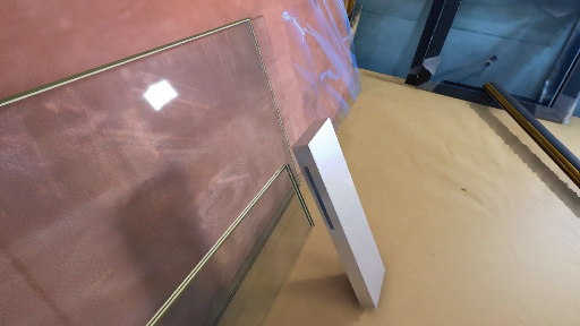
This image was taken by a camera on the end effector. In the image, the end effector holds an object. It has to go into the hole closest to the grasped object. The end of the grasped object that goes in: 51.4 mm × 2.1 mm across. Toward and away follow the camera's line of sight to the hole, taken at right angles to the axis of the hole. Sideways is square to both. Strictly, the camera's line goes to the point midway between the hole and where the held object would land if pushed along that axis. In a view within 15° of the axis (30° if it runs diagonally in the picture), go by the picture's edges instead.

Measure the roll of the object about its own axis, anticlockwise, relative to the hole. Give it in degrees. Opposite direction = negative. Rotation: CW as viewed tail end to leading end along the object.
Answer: 0
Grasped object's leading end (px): [301, 195]
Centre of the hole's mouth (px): [319, 199]
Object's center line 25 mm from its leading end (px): [285, 219]
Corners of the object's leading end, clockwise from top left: [285, 163], [288, 162], [315, 224], [312, 224]
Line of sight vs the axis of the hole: 45 degrees
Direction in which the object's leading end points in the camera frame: [0.41, -0.51, 0.75]
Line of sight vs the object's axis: 45 degrees
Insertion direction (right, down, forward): [0.41, -0.53, 0.74]
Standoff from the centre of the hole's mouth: 4 mm
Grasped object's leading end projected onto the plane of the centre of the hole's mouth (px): [303, 191]
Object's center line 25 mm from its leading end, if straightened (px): [285, 220]
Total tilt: 1 degree
